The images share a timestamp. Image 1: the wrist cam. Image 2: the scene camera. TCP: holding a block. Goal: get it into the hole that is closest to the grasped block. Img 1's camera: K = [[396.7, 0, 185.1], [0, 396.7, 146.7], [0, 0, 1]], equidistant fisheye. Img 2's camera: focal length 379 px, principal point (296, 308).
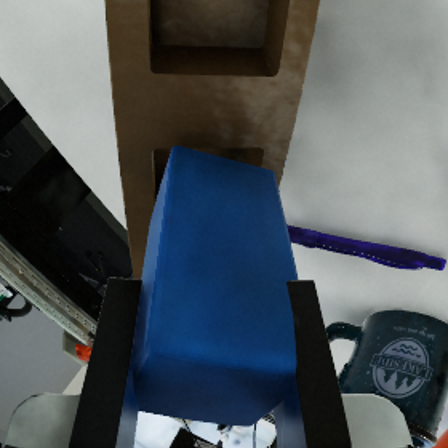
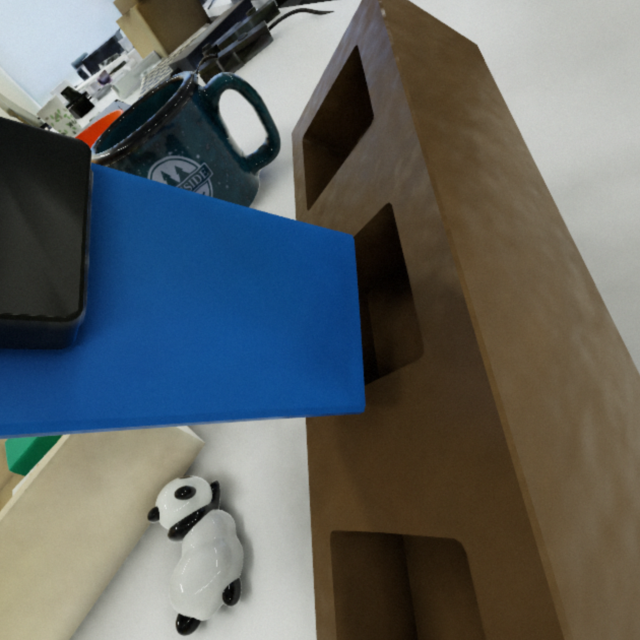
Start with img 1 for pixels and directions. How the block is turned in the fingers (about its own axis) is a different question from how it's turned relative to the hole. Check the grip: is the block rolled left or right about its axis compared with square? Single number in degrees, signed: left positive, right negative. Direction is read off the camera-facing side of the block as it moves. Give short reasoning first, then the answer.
Across its leading end, its midline runs from (159, 187) to (257, 210)
Square in the fingers, that would run from (158, 197) to (260, 200)
So it's rolled about 15° right
Final answer: -15
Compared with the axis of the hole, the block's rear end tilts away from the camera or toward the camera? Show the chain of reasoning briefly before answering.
If it were straight, the block would be seen about 47° from end-on
It's seen about 39° from end-on
Its rear end leans 47 - 39 = 8° toward the camera, so its leading end points away from the camera
Final answer: Toward
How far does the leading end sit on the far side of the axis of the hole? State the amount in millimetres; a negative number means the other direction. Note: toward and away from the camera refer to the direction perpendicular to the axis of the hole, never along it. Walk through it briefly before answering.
Img 1: leading end at (209, 199), hole at (205, 188)
Img 2: leading end at (308, 330), hole at (353, 308)
Let g be the gap along the axis, d the offset away from img 1's camera, and s the offset to the right in img 1
s ≈ 0.8 mm
In img 1 it looks 3.1 mm out along the axis: 0.72 g + 0.7 d = 3.1
In img 2 it looks 6.0 mm across the axis (down is positive): -0.74 d + 0.68 s = 6.0
Solving: g = 11.5 mm, d = -7.4 mm
Final answer: -7.4
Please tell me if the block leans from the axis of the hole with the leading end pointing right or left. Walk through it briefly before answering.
Leading end at (209, 199)
50 mm back along its center line: (211, 354)
If it were straight, that would be at (231, 365)
The difference has a component of 18.0 px left
At about 4.83 px/mm, that's 18.0 / 4.83 = 3.7 mm
Its rear end leans asin(3.7 / 50) = 4° that way, so its leading end points right
Final answer: Right
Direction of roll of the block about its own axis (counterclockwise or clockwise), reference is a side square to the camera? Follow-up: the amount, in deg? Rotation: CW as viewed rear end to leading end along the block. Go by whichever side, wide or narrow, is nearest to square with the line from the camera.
Clockwise, 18 degrees
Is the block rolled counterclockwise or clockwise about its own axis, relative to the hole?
Clockwise
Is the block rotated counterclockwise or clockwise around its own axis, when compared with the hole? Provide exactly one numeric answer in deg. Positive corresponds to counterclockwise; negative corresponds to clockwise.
-14
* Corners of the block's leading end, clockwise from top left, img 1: (172, 143), (276, 170), (239, 244), (148, 224)
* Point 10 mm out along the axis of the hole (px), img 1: (208, 212)
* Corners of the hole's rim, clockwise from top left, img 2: (391, 195), (425, 355), (320, 408), (311, 280)
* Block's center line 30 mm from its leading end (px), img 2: (144, 316)
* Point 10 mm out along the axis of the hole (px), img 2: (312, 299)
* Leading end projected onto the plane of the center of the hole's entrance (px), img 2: (359, 339)
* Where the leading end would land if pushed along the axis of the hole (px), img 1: (205, 172)
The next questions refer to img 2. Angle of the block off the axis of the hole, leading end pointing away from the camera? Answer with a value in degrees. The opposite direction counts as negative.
9
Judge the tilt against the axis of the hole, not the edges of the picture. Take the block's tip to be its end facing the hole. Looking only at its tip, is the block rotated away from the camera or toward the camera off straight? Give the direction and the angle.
Away from the camera, 9°
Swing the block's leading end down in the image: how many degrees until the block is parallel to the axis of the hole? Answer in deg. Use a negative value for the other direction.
4
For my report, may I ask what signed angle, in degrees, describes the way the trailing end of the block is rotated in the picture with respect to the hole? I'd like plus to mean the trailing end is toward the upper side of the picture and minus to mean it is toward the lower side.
-4°
